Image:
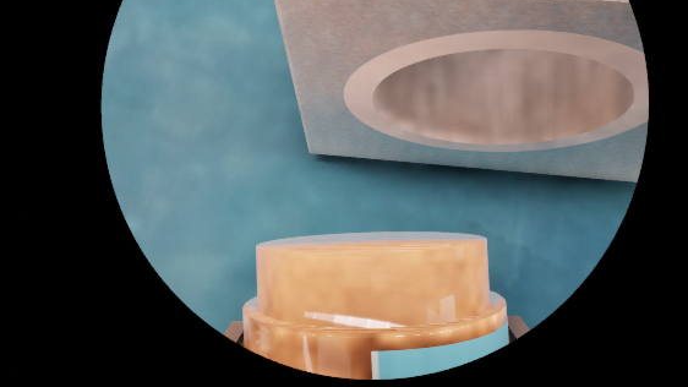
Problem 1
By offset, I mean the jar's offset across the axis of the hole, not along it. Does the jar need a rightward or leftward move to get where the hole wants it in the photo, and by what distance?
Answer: Rightward, 33.3 mm

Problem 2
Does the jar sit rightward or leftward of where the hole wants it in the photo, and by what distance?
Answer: Leftward, 33.3 mm

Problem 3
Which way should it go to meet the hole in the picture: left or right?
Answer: Right

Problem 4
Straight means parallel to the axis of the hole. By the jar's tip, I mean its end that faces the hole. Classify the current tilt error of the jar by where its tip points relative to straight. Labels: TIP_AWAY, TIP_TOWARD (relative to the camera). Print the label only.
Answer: TIP_TOWARD

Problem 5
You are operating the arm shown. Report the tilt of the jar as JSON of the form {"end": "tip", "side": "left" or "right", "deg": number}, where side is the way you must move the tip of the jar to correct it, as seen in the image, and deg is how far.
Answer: {"end": "tip", "side": "right", "deg": 5.6}

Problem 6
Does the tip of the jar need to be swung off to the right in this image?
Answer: Yes.

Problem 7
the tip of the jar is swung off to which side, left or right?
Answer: left
